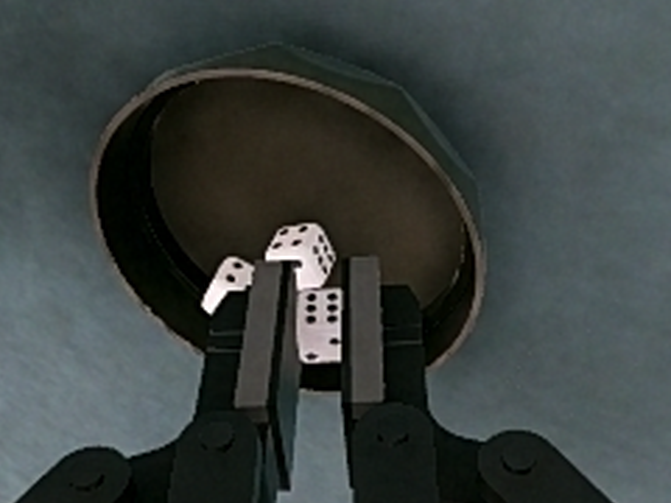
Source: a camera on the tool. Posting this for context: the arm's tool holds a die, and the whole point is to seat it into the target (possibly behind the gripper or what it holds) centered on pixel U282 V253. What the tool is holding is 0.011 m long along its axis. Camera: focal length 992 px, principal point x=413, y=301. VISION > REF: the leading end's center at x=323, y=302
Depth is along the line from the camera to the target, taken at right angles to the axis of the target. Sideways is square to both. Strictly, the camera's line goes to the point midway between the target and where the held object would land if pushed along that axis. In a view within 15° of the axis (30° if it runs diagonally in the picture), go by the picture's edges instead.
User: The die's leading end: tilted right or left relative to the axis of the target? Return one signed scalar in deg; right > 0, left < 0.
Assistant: -18.0

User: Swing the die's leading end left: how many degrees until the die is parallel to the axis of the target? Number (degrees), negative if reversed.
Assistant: -18.0

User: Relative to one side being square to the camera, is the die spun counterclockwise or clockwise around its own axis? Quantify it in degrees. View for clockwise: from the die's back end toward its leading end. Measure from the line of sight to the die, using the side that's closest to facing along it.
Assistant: counterclockwise, 4.2°

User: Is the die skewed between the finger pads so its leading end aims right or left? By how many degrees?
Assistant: left, 0.1°

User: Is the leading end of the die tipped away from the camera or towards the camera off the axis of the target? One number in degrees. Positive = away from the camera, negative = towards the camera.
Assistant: -3.7
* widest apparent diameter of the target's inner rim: 403 px
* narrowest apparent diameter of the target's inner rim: 288 px
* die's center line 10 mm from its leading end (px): x=323, y=344
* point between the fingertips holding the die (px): x=319, y=321
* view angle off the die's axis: 52.2°
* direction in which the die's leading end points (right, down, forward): [-0.04, -0.79, 0.61]
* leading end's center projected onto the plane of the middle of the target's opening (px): x=338, y=269
